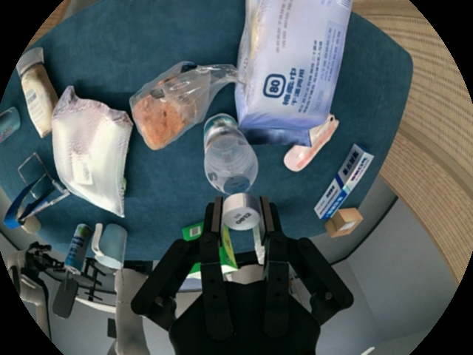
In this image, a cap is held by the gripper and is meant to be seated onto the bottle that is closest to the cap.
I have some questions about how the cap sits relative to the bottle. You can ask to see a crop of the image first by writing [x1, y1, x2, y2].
[190, 160, 290, 260]
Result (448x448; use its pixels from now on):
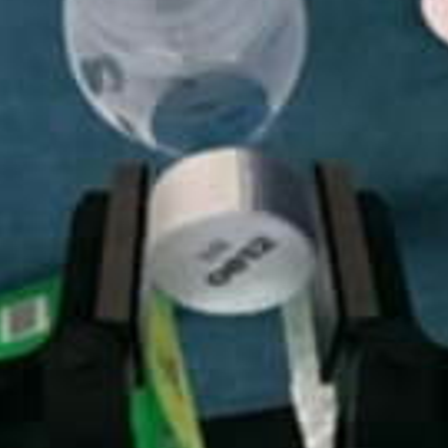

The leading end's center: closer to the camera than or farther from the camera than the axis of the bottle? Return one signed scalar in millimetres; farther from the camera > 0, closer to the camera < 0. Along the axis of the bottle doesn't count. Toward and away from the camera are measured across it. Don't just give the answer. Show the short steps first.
Leading end at (230, 203), bottle at (224, 162)
Gap along the axis ≈ 7.5 mm
Pushed straight on, it lands at (222, 175)
Its miss has a component of 11.5 px farther from the camera
Scale that way ≈ 3.49 px/mm
Offset = 11.5 / 3.49 = 3.3 mm
Answer: +3.3

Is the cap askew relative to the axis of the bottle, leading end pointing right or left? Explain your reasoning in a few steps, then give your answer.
Leading end at (230, 203)
10 mm back along its center line: (232, 243)
If it were straight, that would be at (241, 242)
The difference has a component of 9.4 px left
At about 5.54 px/mm, that's 9.4 / 5.54 = 1.7 mm
Its back end leans asin(1.7 / 10) = 10° that way, so its leading end points right
Answer: Right

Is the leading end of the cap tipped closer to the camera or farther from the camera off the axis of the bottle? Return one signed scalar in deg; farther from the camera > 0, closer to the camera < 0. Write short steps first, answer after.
Leading end at (230, 203)
10 mm back along its center line: (232, 243)
If it were straight, that would be at (241, 242)
The difference has a component of 1.5 px closer to the camera
At about 3.34 px/mm, that's 1.5 / 3.34 = 0.4 mm
Its back end leans asin(0.4 / 10) = 2° that way, so its leading end points farther from the camera
Answer: +2
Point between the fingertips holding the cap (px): (230, 218)
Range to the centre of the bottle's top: 14.8 cm
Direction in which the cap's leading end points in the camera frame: [-0.01, -0.62, 0.79]
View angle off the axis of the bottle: 46 degrees
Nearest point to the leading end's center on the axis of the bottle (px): (232, 190)
